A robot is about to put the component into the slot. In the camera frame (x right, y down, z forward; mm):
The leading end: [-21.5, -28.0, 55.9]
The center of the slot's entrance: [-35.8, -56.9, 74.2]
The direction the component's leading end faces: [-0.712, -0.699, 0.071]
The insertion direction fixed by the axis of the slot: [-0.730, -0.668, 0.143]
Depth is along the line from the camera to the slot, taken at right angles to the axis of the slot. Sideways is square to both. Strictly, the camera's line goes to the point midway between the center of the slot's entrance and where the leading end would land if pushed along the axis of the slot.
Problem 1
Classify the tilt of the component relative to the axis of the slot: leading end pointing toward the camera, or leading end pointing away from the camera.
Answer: Toward
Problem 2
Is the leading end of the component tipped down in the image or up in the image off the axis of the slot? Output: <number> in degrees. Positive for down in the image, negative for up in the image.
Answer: -3
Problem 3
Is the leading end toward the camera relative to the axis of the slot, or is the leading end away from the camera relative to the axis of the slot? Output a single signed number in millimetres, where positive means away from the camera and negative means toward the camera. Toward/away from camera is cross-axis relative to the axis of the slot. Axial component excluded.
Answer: -15.9
